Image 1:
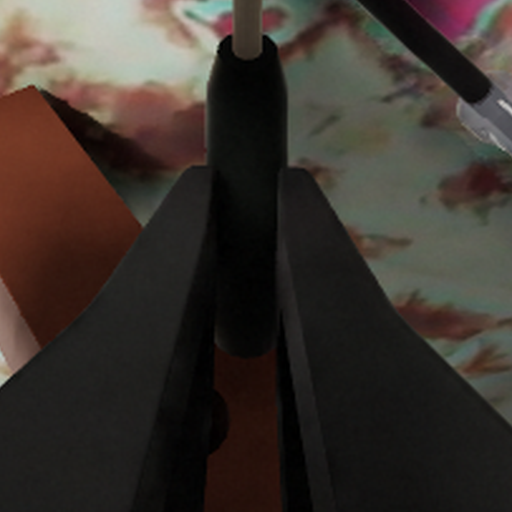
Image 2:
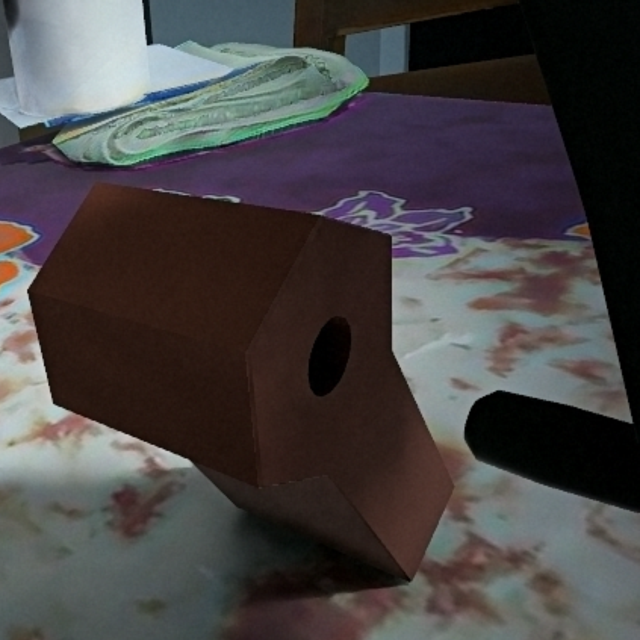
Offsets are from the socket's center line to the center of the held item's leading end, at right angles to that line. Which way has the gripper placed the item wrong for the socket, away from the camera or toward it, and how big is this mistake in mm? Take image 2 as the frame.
Toward the camera, 8 mm.
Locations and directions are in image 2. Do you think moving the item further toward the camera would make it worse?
Yes
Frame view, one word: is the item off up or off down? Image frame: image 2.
down
